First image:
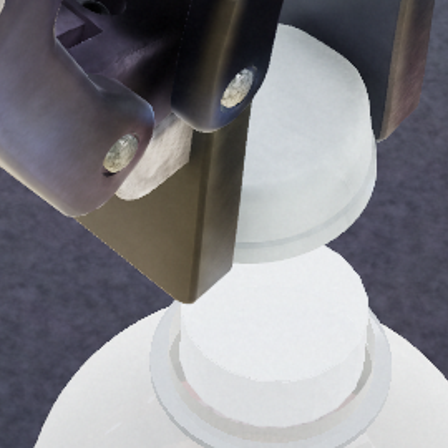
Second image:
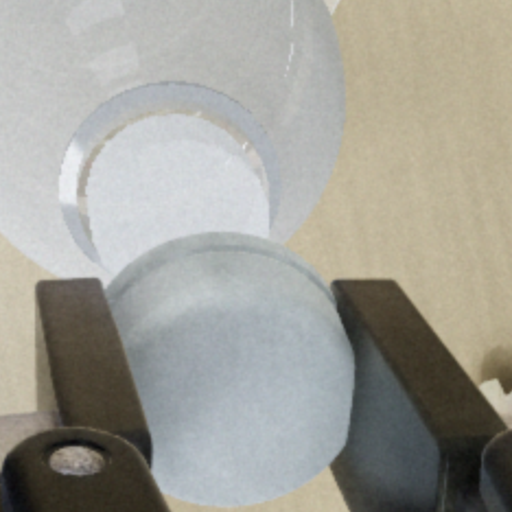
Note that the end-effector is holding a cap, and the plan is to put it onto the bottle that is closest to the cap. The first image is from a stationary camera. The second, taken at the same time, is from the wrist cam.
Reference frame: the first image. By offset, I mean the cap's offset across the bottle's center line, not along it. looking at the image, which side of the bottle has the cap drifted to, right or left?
left
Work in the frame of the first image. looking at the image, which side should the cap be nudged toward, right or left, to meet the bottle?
right
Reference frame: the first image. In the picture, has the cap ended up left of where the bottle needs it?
Yes
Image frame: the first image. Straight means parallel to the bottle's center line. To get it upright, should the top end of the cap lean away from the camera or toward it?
toward
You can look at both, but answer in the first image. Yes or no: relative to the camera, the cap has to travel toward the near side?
Yes
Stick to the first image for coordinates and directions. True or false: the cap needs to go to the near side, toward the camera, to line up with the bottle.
True
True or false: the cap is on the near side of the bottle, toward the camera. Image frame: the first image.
False
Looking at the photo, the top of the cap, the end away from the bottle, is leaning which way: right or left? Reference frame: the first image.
left
